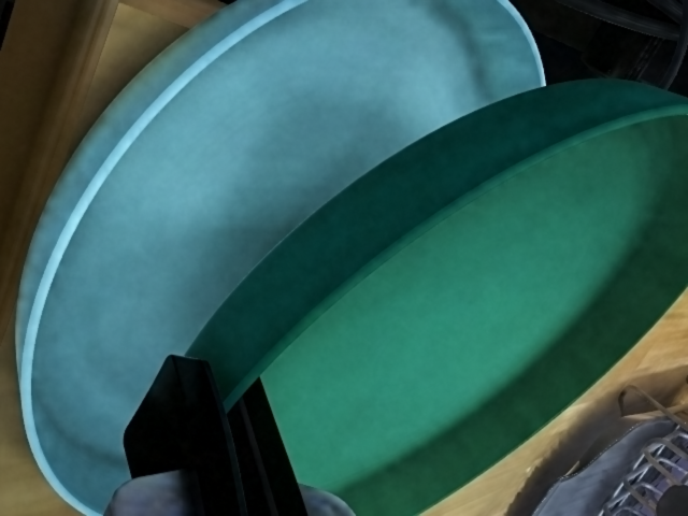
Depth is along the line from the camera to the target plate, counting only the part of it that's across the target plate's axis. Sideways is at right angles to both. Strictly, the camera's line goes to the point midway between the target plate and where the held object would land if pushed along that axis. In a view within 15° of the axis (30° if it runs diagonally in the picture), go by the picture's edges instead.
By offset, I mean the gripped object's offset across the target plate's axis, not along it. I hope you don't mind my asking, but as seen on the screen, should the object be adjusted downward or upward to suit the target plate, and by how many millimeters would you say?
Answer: Downward, 7.4 mm
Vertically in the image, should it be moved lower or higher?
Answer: Lower
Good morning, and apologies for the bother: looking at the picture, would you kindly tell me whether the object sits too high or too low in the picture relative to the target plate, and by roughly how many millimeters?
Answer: Too high, by 7.4 mm
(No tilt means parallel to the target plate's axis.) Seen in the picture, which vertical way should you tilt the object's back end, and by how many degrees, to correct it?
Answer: Up, 12°
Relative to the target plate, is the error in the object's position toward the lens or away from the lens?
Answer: Away from the lens
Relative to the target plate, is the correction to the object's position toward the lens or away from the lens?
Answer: Toward the lens
